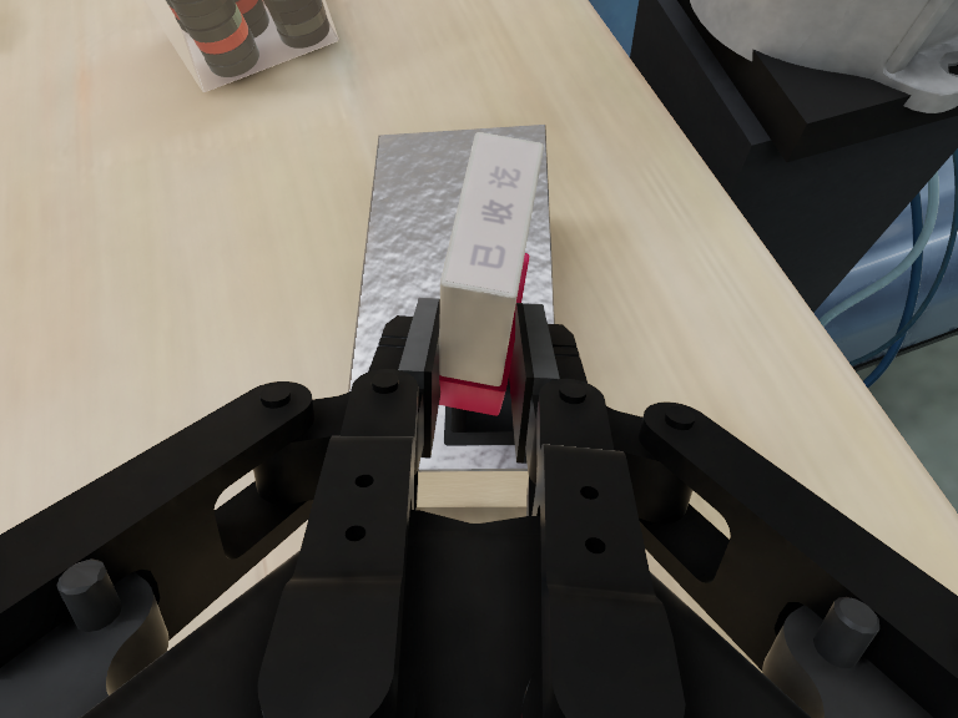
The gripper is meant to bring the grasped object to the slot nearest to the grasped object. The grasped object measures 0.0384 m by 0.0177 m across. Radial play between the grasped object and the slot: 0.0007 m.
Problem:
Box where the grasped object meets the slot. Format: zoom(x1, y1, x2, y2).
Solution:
zoom(260, 150, 650, 540)
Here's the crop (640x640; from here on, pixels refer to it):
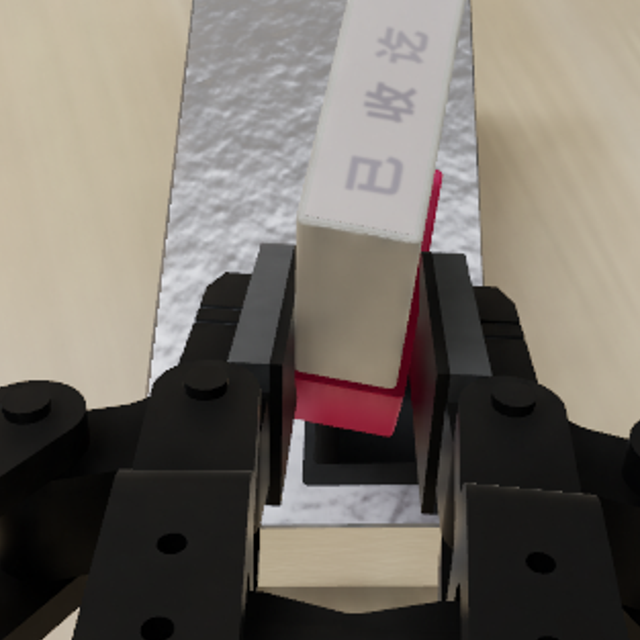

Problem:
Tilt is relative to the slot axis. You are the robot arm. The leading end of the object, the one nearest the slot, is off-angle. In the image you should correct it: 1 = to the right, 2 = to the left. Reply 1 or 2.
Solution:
1

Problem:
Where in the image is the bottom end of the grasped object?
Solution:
(360, 322)

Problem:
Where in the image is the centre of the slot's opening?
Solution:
(367, 361)

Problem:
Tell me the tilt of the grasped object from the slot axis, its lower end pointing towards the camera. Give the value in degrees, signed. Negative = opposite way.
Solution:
-6

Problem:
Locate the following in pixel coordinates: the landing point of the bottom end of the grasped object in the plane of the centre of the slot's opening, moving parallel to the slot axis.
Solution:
(369, 361)

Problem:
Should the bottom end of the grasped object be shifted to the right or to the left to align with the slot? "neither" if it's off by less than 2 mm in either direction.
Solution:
neither

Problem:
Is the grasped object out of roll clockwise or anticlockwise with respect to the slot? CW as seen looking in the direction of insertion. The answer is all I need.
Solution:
Clockwise

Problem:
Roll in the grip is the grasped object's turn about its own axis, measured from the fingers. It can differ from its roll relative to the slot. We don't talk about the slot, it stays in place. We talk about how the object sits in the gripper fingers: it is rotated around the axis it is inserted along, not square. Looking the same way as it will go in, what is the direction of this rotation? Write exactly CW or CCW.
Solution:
CW

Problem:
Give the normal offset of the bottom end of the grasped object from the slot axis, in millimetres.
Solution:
0.3 mm
